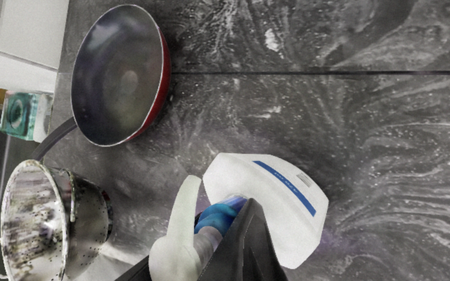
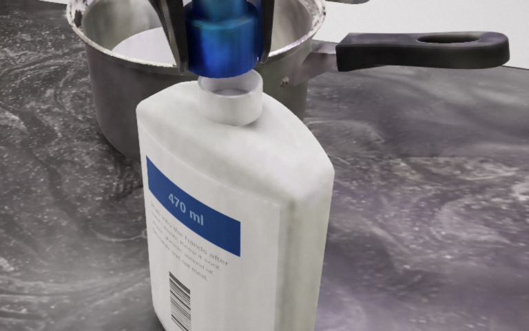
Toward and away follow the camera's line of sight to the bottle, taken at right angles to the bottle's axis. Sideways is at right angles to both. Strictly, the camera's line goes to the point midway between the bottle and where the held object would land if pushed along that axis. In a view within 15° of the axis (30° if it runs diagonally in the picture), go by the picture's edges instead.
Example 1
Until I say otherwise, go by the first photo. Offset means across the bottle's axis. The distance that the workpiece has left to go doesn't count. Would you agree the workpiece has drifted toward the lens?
Yes
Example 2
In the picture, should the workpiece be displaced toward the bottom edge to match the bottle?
No
